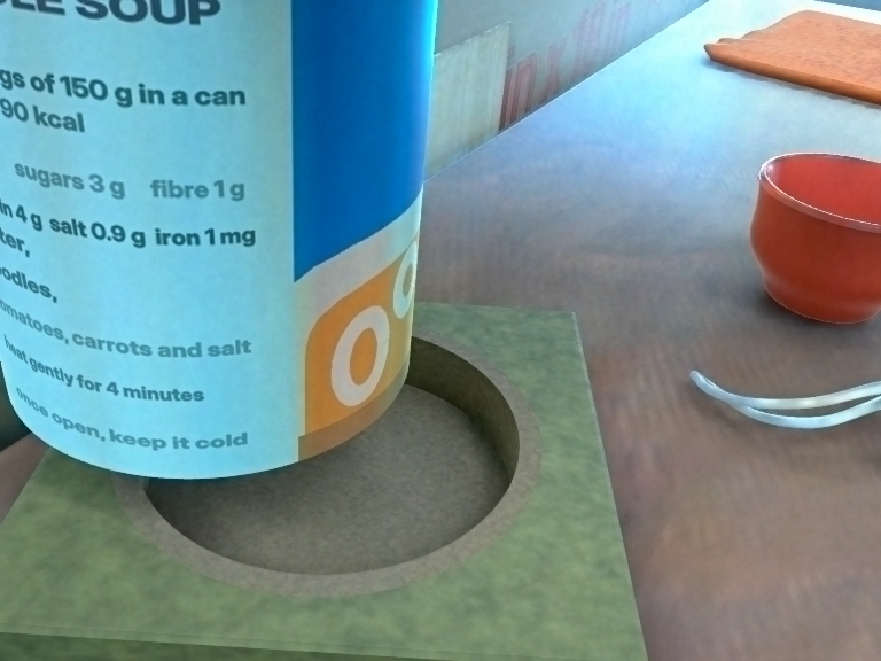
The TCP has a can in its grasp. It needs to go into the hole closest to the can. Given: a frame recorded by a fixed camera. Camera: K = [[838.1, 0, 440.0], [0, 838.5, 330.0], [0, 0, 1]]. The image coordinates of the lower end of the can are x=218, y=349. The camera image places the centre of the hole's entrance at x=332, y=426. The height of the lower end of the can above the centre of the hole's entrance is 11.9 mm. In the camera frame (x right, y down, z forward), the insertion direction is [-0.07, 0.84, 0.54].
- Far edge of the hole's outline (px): x=319, y=325
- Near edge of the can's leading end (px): x=212, y=480
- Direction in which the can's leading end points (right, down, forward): [-0.08, 0.84, 0.53]
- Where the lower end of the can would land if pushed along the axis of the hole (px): x=224, y=407
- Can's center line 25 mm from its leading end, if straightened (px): x=205, y=209

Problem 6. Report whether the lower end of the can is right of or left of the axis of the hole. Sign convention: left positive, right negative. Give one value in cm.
1.8

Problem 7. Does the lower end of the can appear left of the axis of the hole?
Yes

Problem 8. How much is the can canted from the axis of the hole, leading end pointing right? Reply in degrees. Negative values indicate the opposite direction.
-1.2

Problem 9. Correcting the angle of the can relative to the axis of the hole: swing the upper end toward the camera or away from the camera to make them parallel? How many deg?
0.5° toward

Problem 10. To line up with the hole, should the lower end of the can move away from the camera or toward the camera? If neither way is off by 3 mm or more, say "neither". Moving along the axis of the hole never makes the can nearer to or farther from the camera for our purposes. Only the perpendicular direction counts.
Toward

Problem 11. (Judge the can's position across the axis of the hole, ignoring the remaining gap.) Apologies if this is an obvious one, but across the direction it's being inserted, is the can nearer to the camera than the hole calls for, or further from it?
further
